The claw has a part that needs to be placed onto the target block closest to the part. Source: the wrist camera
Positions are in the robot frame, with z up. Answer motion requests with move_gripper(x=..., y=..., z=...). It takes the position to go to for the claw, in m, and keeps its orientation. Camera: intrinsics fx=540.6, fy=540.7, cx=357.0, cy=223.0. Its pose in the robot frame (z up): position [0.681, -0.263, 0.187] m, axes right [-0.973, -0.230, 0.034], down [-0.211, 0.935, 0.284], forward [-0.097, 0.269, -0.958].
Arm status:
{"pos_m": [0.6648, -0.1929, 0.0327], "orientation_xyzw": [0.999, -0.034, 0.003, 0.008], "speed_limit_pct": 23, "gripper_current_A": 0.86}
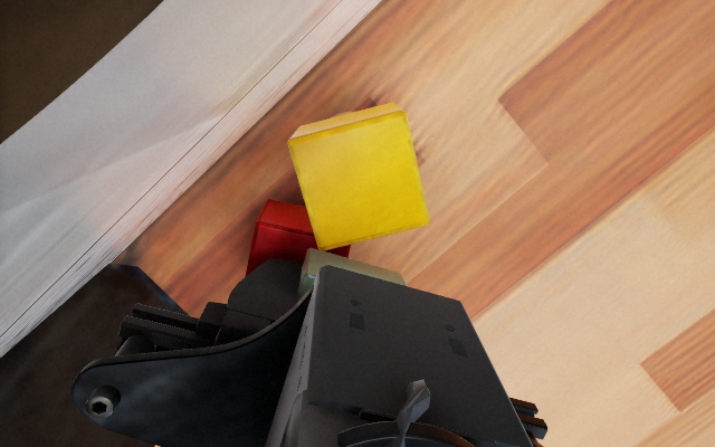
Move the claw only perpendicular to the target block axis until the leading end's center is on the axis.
move_gripper(x=0.6804, y=-0.1957, z=0.0327)
